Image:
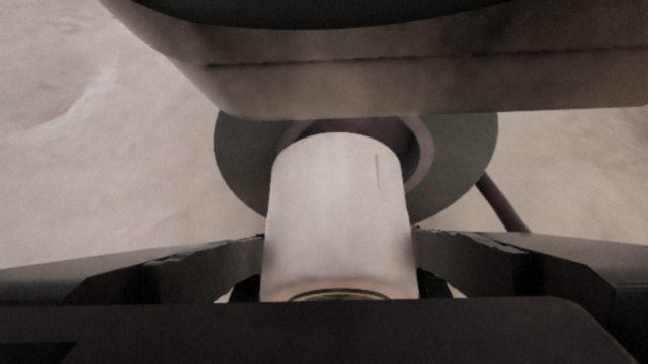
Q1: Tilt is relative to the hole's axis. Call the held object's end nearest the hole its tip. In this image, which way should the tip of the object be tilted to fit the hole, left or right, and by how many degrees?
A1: Left, 2 degrees
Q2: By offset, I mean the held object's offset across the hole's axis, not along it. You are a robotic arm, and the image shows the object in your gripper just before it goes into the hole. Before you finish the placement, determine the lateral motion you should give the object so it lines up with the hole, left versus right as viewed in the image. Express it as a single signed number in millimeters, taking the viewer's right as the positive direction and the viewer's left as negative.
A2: +6.2 mm
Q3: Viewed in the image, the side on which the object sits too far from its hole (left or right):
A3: Left
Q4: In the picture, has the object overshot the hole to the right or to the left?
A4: It has overshot to the left.
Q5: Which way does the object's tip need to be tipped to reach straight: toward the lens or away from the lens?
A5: Away from the lens, by 7°.
